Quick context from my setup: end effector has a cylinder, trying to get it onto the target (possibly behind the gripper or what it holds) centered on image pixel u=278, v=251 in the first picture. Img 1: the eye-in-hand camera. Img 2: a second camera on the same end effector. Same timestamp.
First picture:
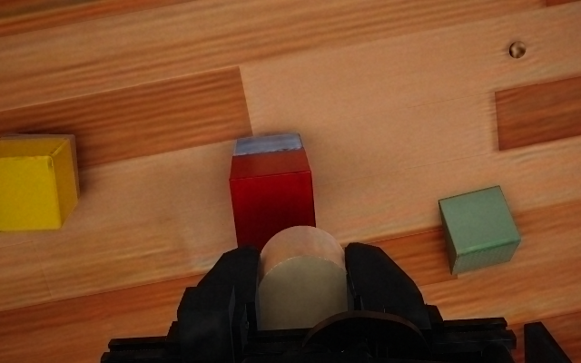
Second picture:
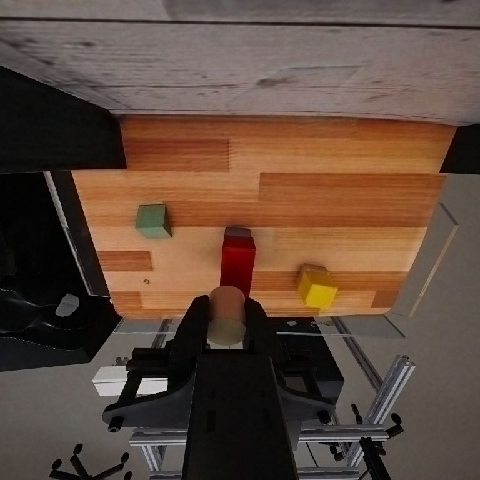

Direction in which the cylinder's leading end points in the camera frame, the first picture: [-0.06, -0.21, 0.98]
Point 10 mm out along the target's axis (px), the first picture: (279, 263)
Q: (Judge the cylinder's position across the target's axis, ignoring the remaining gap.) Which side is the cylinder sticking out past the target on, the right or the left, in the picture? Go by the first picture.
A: right
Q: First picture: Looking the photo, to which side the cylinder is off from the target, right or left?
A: Right
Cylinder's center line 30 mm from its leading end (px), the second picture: (223, 332)
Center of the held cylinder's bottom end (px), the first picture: (302, 267)
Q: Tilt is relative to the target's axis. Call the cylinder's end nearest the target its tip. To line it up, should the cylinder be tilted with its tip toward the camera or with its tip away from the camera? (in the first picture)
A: Tilt it 5° with its tip toward the camera.
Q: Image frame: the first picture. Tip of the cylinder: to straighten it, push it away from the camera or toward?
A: Toward
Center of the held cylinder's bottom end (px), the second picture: (226, 298)
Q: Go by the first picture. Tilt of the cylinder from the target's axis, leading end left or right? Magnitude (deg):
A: Left, 1°
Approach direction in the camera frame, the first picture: [-0.06, -0.30, 0.95]
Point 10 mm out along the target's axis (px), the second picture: (236, 284)
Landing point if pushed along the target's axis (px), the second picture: (227, 280)
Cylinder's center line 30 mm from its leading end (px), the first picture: (310, 303)
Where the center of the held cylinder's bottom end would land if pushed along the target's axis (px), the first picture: (297, 238)
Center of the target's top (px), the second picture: (236, 277)
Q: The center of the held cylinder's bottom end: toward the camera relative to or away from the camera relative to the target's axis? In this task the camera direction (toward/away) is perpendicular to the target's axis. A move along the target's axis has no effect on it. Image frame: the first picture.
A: Toward
